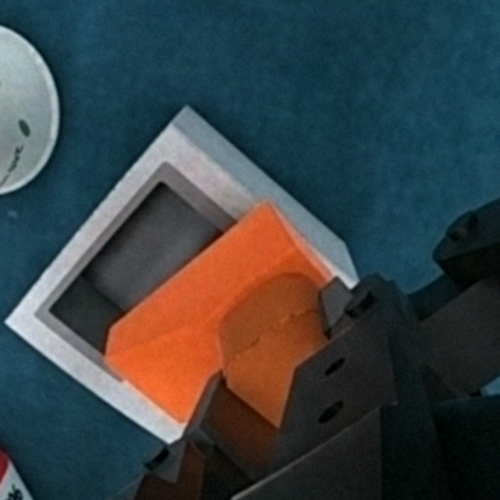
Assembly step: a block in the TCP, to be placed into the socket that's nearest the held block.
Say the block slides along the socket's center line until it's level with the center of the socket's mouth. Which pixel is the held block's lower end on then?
x=222, y=281
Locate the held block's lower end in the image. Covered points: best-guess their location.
x=219, y=302
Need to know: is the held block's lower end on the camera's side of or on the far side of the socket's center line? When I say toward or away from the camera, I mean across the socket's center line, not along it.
camera's side
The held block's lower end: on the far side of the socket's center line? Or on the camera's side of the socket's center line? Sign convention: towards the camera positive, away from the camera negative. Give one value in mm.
+10.0
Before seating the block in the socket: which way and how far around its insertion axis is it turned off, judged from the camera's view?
clockwise 8.4°
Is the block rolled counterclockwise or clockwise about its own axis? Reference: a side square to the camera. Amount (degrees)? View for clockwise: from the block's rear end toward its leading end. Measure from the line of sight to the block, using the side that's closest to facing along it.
counterclockwise, 31.4 deg
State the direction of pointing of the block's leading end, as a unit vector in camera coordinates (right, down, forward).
[-0.15, -0.18, 0.97]
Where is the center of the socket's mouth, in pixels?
x=139, y=283
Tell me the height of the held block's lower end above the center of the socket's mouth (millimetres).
14.8 mm
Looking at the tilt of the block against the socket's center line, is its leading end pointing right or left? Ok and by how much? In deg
left, 7.8 deg
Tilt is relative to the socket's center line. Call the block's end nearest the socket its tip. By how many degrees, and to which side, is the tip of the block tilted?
7.8° to the left
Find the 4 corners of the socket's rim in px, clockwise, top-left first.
x=160, y=179, x=245, y=250, x=123, y=370, x=47, y=310
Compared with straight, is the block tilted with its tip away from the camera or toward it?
It's tilted with its tip away from the camera.
